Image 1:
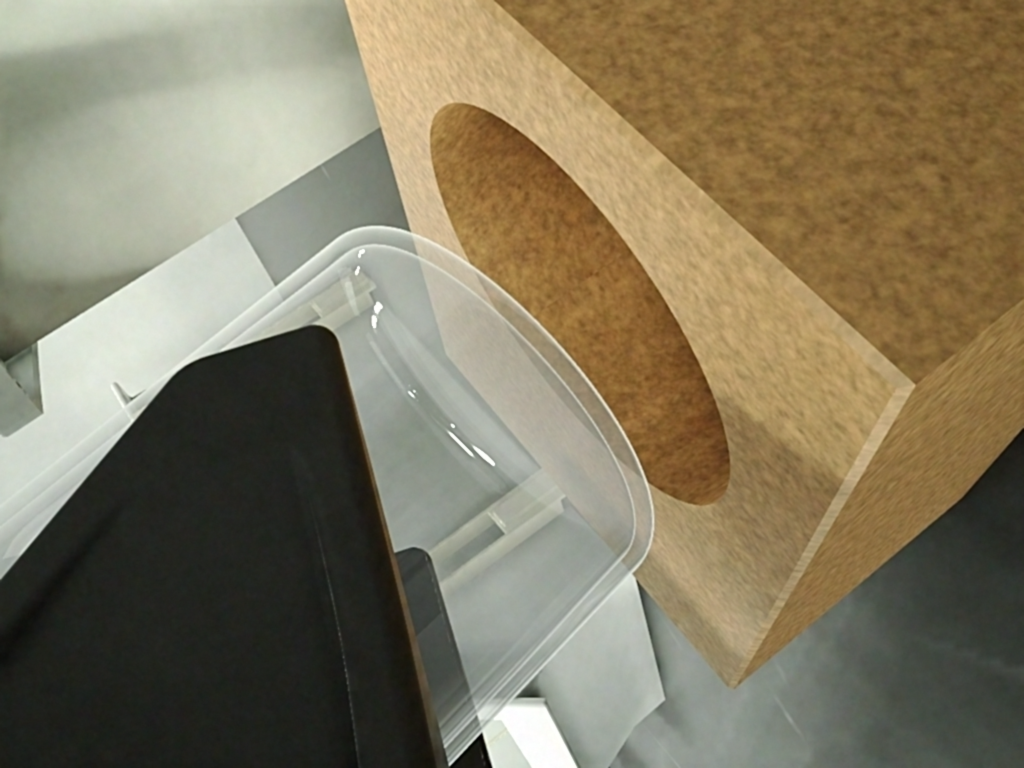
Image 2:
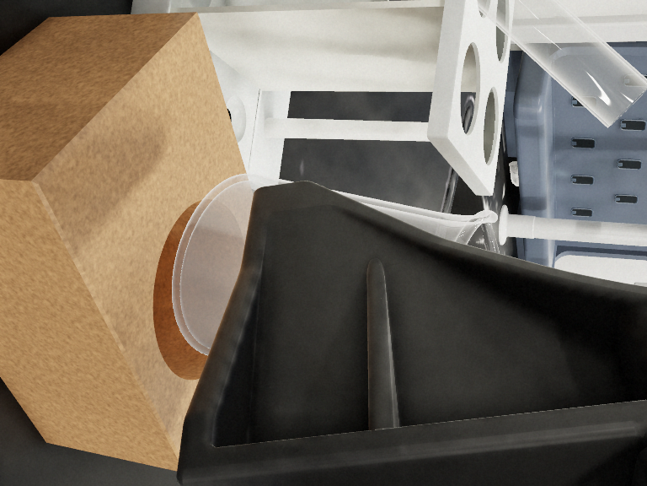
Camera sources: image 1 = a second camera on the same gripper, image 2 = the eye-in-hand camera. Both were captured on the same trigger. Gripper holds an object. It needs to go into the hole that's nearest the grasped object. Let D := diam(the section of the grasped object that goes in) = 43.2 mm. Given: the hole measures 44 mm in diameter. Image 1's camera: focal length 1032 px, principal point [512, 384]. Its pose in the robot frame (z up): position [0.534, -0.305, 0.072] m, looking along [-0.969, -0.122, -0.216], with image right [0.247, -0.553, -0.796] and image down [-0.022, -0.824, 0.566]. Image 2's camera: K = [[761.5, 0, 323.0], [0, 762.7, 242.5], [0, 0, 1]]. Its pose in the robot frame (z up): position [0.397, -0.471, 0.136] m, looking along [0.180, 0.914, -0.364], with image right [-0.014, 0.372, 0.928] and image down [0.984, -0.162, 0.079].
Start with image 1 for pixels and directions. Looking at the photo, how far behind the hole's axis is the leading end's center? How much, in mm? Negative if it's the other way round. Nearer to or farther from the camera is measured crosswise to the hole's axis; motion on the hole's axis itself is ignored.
+8
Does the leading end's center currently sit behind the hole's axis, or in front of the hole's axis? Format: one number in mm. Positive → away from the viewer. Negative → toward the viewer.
+8
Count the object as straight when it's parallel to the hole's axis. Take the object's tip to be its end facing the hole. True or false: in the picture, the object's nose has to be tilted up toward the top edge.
False
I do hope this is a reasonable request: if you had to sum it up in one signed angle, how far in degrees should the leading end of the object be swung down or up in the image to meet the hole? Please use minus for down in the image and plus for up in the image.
-7°
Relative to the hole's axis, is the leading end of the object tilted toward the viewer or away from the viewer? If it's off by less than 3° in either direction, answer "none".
Away
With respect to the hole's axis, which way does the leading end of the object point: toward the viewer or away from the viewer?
Away
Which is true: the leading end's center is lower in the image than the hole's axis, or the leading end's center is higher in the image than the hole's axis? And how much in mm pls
2 mm lower
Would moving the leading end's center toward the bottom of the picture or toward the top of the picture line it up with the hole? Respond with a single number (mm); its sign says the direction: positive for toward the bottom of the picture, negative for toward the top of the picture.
-2
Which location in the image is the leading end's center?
[505, 386]
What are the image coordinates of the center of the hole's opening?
[567, 314]
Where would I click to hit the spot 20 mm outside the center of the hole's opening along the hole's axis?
[392, 437]
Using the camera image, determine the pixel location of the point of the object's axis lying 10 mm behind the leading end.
[432, 452]
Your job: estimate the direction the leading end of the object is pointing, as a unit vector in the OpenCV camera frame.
[0.70, -0.64, 0.32]
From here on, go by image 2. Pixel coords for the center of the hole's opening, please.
[205, 289]
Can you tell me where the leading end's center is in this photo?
[224, 261]
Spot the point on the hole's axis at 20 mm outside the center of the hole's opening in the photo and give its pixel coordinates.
[279, 297]
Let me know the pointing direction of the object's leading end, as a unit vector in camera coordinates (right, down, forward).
[-0.88, -0.21, 0.43]
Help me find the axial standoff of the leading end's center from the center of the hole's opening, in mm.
7
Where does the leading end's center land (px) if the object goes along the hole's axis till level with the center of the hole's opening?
[197, 259]
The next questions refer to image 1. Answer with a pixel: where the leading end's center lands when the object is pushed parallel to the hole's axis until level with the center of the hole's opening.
[560, 347]
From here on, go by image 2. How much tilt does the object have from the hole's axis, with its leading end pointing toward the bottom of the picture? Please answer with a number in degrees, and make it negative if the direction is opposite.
-8
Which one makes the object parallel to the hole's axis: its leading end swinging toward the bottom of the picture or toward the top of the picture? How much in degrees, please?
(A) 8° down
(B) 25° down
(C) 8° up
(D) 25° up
A
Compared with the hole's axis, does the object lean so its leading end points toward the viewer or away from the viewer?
Away
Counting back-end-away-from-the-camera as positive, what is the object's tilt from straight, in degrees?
-4 degrees
